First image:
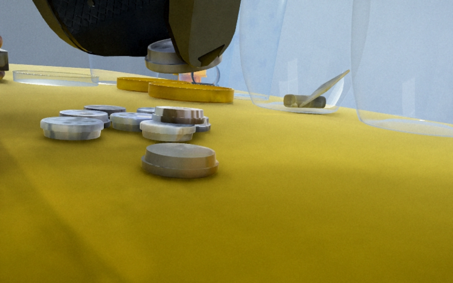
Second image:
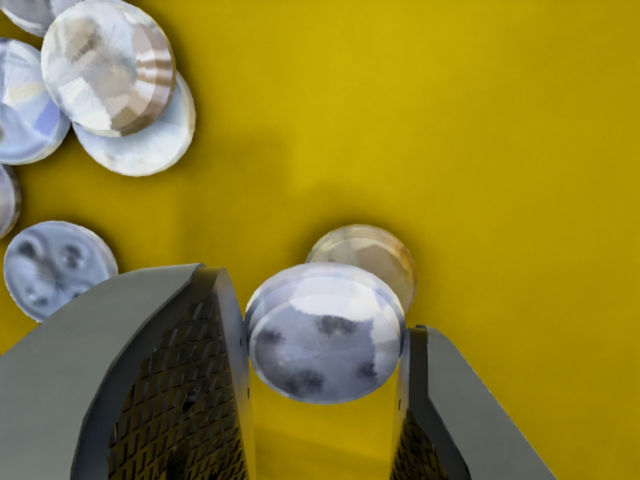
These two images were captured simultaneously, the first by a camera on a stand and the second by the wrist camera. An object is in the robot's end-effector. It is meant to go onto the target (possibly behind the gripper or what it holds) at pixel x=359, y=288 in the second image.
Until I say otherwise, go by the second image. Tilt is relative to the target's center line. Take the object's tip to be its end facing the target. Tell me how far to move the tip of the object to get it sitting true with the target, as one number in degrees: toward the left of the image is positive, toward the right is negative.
-5.1°

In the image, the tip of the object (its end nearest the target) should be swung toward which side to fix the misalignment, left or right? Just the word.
right

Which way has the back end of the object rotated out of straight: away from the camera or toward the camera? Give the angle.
Away from the camera, 16.4°

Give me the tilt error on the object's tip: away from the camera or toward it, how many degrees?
Toward the camera, 16.4°

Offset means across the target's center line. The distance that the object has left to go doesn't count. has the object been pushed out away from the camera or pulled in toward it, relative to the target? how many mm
pulled in toward the camera, 4.1 mm

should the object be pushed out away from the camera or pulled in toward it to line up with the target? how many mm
pushed out away from the camera, 4.1 mm

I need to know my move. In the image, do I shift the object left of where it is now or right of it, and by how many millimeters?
Right of it, 5.8 mm

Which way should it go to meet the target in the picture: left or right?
Right

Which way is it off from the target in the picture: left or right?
Left
